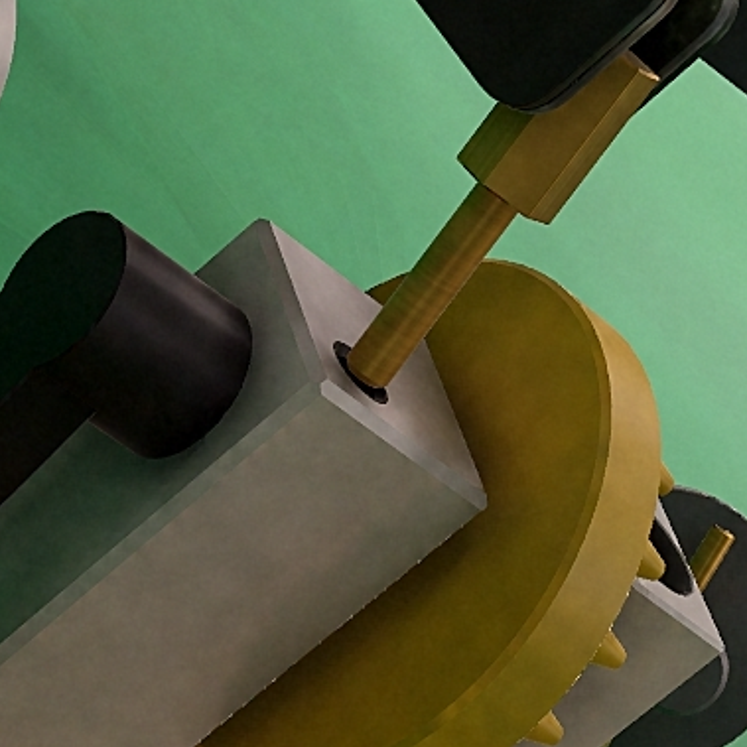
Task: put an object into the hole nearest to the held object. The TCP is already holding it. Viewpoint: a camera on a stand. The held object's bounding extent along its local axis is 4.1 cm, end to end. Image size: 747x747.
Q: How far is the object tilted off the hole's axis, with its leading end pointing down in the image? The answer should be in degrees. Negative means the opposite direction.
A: +12.5
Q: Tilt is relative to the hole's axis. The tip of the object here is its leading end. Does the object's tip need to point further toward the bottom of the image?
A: No
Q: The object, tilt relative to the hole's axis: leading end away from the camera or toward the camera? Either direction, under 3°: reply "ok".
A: Toward
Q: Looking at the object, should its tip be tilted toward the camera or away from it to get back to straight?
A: away
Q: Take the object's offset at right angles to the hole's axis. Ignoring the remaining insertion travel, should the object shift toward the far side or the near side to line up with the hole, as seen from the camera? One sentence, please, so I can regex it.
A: It should shift toward the far side.
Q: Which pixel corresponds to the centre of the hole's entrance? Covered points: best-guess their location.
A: [360, 372]
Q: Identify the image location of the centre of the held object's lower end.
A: [361, 377]
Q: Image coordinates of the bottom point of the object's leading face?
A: [382, 392]
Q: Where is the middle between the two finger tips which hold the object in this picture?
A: [635, 65]
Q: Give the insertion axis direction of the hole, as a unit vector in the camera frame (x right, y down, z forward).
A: [-0.73, 0.61, 0.31]
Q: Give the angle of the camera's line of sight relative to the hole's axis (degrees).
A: 73.1°
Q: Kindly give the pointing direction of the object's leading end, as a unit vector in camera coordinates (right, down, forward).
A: [-0.59, 0.78, 0.21]
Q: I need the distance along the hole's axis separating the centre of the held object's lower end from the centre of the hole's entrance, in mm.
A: 1 mm
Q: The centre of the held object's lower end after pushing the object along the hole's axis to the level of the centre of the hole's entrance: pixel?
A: [355, 382]
